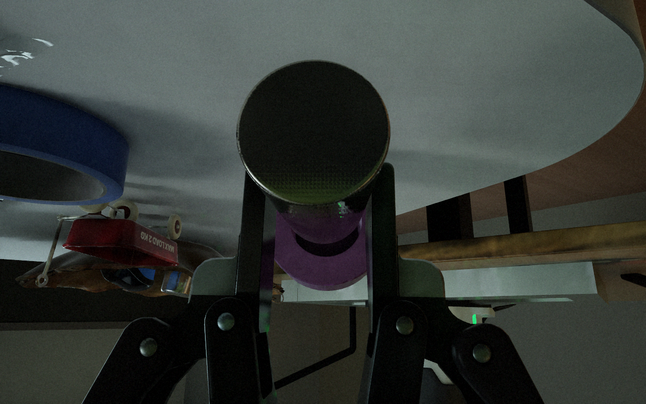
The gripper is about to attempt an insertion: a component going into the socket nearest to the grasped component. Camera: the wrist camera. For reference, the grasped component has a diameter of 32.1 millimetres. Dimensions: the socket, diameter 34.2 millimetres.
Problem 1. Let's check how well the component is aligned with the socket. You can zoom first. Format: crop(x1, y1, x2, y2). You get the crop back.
crop(150, 0, 460, 310)
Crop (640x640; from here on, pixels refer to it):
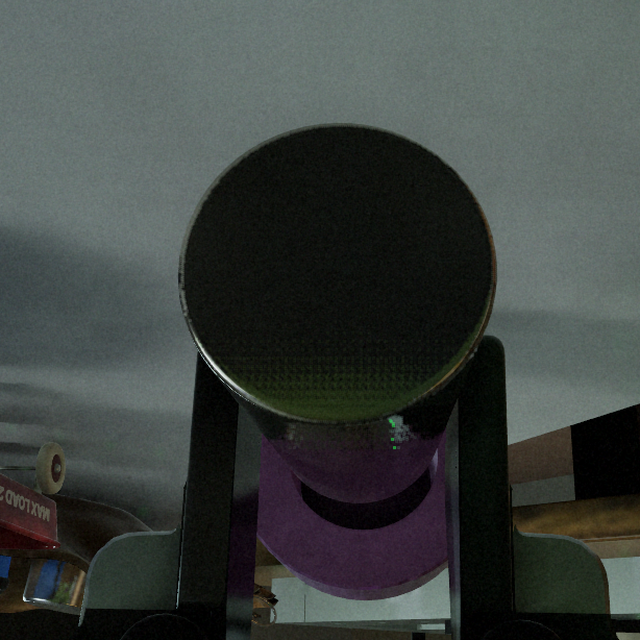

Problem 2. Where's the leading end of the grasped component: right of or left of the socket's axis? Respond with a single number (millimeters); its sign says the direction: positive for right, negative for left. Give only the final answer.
0

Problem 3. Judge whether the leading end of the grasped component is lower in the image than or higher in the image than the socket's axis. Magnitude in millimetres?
lower, 1 mm

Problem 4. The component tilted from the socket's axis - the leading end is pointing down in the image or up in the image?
up

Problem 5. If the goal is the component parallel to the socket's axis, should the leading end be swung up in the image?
no

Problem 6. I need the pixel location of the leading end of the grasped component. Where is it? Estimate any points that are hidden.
(358, 421)

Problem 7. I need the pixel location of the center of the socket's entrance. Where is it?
(363, 455)

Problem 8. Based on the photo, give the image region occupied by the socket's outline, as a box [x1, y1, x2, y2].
[289, 385, 437, 529]

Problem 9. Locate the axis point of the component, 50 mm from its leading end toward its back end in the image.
(348, 351)

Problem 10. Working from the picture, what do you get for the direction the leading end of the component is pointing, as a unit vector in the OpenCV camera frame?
[0.03, 0.19, 0.98]

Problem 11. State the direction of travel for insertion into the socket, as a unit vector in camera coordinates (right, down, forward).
[0.03, 0.28, 0.96]

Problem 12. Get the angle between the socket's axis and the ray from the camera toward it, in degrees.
14°

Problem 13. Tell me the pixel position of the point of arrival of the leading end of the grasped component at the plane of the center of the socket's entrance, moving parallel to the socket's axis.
(362, 458)
